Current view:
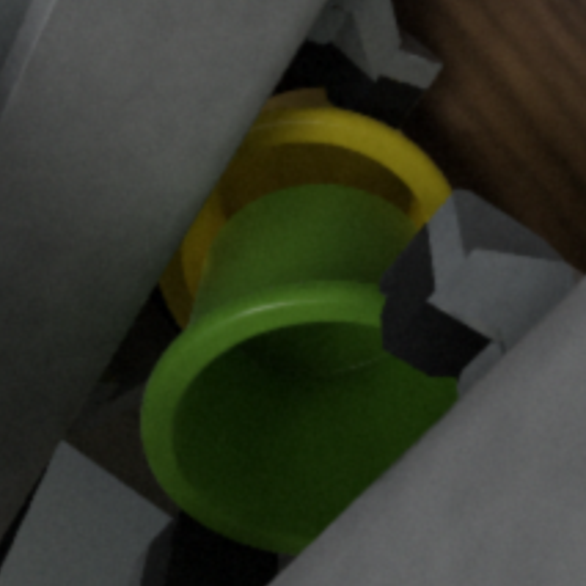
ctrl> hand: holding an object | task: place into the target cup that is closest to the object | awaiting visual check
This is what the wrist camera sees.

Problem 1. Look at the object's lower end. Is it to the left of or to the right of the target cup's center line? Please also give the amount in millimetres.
2.0 mm right

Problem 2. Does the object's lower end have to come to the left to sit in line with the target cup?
yes

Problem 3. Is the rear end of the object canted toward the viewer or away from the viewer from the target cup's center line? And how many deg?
6.9° away

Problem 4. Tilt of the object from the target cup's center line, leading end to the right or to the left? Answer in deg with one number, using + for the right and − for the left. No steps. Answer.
-4.1

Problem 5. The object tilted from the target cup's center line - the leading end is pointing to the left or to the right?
left

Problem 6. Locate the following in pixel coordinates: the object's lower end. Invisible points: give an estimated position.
[318, 284]

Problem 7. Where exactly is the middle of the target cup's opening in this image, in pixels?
[308, 265]

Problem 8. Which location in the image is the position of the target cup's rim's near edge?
[318, 142]

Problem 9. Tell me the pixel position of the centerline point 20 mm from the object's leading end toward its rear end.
[322, 361]

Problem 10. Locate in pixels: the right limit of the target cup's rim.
[436, 275]

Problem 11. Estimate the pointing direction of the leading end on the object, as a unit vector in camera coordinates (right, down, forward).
[-0.01, -0.60, 0.80]

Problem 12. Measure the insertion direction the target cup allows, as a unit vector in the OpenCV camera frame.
[0.05, -0.49, 0.87]

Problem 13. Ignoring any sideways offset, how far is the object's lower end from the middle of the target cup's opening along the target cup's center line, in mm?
5.1 mm

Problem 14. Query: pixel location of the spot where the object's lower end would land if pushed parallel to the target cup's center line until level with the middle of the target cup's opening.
[319, 270]

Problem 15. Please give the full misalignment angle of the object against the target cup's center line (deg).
8.0

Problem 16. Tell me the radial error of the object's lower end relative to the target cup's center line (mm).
2.2
